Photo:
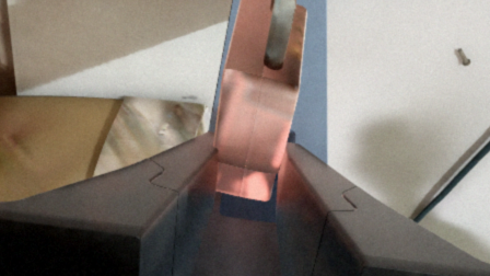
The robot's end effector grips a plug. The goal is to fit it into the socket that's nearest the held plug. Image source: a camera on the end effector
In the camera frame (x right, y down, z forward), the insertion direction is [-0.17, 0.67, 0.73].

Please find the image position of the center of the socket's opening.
x=260, y=169
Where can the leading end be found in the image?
x=244, y=168
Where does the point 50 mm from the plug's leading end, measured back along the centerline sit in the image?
x=277, y=9
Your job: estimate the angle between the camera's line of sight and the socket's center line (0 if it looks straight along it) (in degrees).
42°
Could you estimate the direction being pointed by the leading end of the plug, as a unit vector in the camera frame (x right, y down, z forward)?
[-0.17, 0.67, 0.72]
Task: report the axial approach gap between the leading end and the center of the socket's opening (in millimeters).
4.8 mm
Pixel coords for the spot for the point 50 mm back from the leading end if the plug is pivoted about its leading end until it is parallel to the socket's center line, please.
x=277, y=10
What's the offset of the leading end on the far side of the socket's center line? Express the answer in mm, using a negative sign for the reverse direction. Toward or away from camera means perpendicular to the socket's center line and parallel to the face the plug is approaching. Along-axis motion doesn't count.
-5.2
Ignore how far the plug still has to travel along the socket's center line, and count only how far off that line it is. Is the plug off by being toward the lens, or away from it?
Toward the lens, 5.2 mm.
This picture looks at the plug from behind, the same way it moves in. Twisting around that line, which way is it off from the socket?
Clockwise.
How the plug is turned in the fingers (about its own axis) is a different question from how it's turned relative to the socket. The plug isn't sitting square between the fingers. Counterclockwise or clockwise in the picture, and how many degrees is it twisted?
Clockwise, 2°
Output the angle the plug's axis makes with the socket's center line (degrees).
0°
